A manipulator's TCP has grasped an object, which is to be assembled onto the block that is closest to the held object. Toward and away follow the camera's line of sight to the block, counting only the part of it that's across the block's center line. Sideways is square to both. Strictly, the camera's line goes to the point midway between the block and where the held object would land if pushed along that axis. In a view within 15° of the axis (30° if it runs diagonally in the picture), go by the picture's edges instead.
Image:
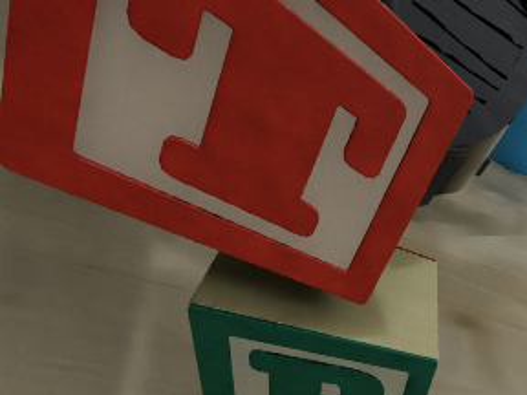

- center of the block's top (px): [343, 276]
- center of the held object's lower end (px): [224, 198]
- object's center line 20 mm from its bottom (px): [278, 33]
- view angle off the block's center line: 56°
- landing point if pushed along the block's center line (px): [228, 248]
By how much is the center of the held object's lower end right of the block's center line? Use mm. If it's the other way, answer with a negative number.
-13.7
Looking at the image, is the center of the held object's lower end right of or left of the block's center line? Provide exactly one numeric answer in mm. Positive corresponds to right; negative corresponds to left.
-13.7
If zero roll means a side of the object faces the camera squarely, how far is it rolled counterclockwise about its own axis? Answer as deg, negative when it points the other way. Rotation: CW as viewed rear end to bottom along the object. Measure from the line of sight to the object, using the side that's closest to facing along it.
6
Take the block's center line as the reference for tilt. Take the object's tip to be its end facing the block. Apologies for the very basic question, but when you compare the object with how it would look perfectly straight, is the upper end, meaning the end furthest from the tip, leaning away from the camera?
Yes
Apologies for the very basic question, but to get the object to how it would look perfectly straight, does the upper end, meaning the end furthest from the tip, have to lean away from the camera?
No
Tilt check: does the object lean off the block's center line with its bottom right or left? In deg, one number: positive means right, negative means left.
-16
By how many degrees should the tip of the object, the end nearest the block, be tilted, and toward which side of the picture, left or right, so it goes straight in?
16° to the right
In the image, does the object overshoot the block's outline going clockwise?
No.
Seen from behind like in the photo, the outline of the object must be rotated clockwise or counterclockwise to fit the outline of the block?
clockwise
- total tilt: 18°
